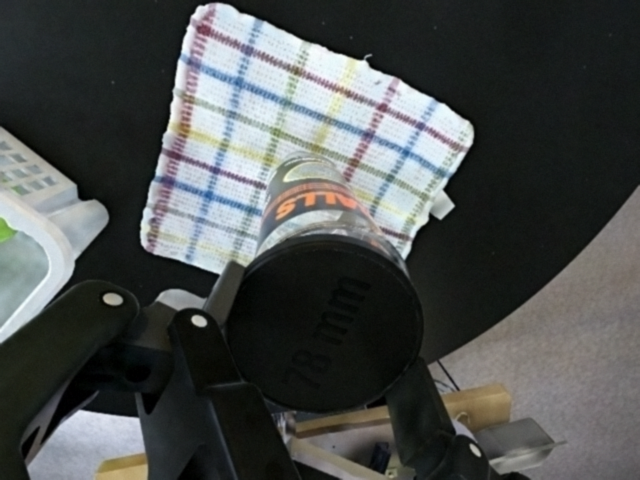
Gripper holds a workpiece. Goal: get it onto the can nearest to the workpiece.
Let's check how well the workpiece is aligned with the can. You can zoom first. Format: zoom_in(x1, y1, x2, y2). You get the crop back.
zoom_in(120, 140, 430, 450)
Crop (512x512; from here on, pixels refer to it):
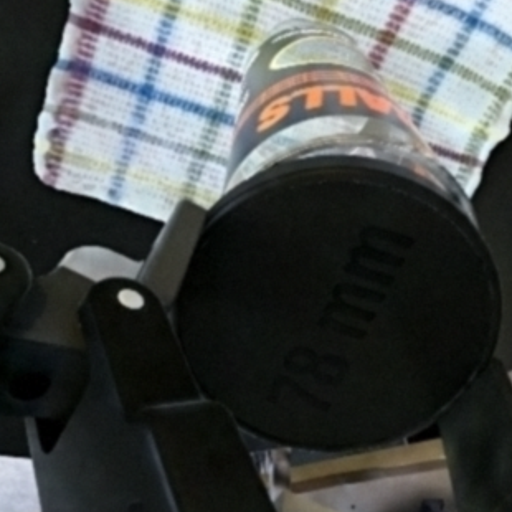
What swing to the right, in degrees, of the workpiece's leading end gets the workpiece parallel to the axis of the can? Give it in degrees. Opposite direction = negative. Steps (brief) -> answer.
Leading end at (335, 303)
10 mm back along its center line: (337, 328)
If it were straight, that would be at (339, 330)
The difference has a component of 2.2 px to the left
At about 4.29 px/mm, that's 2.2 / 4.29 = 0.5 mm
Its tail end leans asin(0.5 / 10) = 3° that way, so its leading end points to the right
Answer: -3
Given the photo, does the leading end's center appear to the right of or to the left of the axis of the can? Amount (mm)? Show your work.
Leading end at (335, 303), can at (347, 264)
Gap along the axis ≈ 15.9 mm
Pushed straight on, it lands at (329, 268)
Its miss has a component of 18.2 px to the left
Scale that way ≈ 3.63 px/mm
Offset = 18.2 / 3.63 = 5.0 mm
Answer: 5.0 mm left
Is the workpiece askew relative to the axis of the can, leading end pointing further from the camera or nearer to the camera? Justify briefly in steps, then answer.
If it were straight, the workpiece would be seen about 38° from end-on
It's seen about 34° from end-on
Its tail end leans 38 - 34 = 4° nearer to the camera, so its leading end points further from the camera
Answer: further
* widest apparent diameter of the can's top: 273 px
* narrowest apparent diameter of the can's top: 231 px
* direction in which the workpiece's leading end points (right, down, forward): [-0.03, -0.34, 0.94]
